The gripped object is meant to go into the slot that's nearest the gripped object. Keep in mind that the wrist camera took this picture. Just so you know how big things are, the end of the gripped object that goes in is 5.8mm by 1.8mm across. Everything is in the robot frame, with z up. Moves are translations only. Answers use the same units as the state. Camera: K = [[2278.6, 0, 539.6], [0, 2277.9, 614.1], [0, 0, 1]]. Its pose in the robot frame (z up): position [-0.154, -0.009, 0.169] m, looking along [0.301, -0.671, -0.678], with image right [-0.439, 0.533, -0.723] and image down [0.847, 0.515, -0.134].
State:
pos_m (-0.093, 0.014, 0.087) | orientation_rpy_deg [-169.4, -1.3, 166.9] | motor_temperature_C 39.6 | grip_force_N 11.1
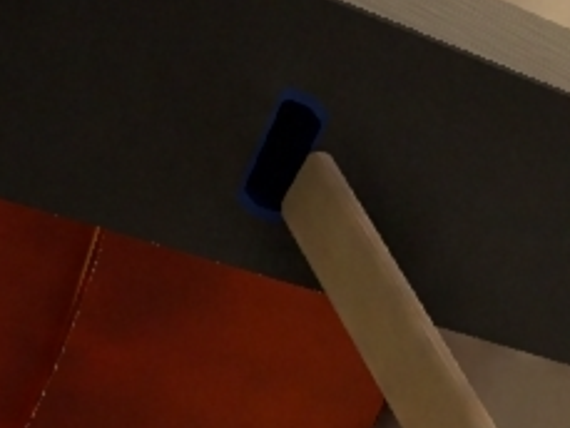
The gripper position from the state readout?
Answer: (-0.093, 0.014, 0.087)
